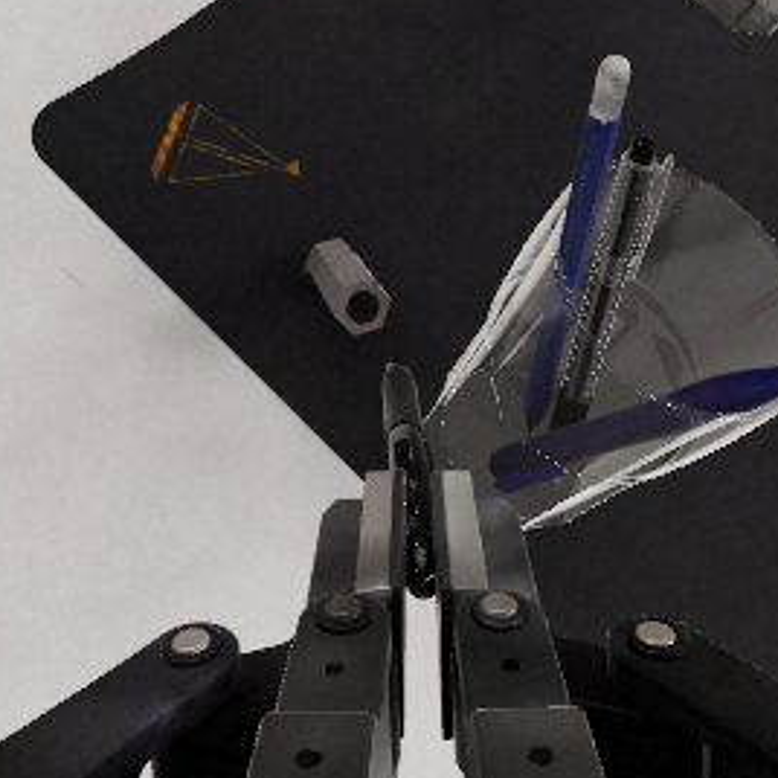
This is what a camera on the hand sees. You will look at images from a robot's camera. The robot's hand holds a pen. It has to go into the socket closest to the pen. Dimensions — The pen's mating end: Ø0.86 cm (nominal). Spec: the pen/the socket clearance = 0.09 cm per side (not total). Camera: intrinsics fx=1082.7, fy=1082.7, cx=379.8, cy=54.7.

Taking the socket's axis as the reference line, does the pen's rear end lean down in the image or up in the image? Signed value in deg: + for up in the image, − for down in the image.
3

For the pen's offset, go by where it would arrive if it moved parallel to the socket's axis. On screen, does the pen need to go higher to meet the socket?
Yes

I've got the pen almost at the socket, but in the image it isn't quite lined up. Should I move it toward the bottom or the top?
top

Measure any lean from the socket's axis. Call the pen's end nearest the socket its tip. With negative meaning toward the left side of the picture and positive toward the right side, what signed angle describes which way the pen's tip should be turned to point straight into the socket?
-11°
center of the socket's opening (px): (363, 307)
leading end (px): (395, 356)
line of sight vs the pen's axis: 15°
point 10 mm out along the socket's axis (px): (369, 316)

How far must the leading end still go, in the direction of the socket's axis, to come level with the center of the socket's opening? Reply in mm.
Can't tell exactly at this size: probably 0 to 35 mm. A closer look would help.
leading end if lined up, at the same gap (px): (382, 336)
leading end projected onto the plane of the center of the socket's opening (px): (374, 325)
